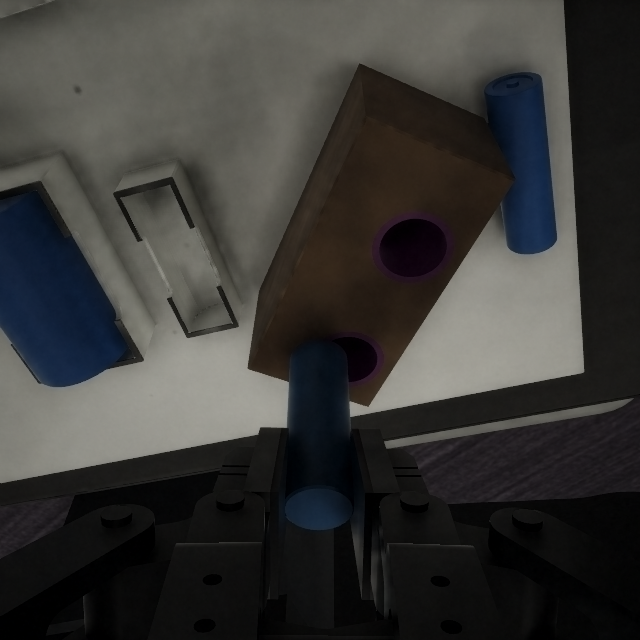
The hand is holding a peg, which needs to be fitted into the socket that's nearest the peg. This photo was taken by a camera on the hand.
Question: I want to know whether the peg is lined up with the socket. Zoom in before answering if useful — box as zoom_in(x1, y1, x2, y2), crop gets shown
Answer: zoom_in(210, 250, 460, 500)
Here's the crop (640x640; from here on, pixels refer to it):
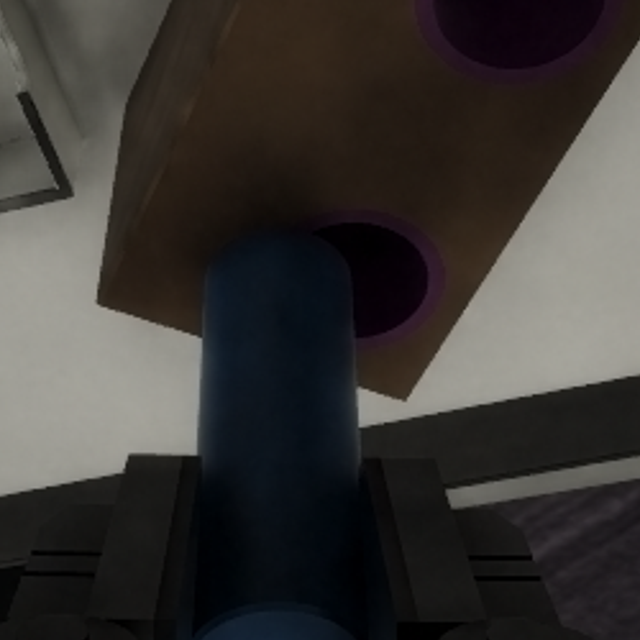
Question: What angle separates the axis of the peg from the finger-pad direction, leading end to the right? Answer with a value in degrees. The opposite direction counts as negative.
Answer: 0
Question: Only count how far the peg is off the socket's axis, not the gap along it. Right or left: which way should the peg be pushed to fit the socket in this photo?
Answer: It should be pushed to the right.
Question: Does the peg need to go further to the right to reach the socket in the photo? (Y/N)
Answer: Y
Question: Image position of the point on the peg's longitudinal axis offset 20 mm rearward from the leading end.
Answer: [278, 413]
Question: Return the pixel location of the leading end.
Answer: [278, 281]
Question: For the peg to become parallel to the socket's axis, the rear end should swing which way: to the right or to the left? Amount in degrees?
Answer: 1° left
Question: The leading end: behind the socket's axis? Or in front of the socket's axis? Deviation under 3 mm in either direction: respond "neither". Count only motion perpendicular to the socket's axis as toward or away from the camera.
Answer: neither
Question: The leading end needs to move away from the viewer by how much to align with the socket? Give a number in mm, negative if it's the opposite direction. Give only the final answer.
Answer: +2
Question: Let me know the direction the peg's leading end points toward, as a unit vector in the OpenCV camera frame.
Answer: [-0.01, -0.61, 0.79]
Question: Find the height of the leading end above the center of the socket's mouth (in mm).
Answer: 2
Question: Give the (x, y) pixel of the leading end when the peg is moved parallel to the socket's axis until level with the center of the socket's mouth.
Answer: [278, 269]
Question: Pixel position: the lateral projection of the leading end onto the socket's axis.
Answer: [353, 294]
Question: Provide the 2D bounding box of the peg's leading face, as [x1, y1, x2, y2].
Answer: [204, 224, 351, 334]
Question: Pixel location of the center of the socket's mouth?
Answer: [352, 282]
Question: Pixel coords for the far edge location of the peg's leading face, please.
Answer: [279, 334]
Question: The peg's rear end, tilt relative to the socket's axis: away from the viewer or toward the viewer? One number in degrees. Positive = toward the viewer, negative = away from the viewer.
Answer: -1
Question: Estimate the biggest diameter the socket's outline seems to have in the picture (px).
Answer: 152
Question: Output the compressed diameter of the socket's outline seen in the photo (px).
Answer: 115
